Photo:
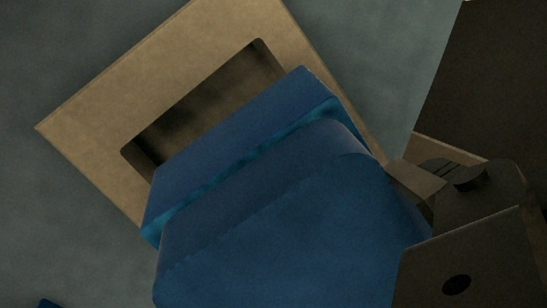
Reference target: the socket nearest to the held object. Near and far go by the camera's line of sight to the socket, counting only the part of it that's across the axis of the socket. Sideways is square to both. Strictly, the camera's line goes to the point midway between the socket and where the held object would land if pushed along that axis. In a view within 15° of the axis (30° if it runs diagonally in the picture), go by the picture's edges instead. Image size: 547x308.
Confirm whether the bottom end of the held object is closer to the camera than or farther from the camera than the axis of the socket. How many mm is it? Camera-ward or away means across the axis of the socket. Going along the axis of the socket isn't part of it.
12 mm farther

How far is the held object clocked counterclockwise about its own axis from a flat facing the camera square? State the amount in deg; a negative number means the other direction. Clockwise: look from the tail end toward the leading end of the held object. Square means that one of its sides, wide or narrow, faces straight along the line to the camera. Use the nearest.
17

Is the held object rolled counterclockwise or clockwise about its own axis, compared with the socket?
Clockwise

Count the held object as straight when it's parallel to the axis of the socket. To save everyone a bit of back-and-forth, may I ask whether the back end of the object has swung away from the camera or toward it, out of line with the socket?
Away

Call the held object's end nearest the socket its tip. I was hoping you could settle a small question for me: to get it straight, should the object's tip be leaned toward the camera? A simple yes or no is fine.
No
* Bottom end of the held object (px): [277, 183]
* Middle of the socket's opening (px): [244, 159]
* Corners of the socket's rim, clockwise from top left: [116, 150], [258, 35], [354, 167], [231, 268]
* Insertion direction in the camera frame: [-0.22, -0.26, 0.94]
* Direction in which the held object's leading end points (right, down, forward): [-0.15, -0.40, 0.90]
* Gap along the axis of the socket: 8 mm
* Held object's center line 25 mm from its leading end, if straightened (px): [295, 210]
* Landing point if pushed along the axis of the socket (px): [272, 176]
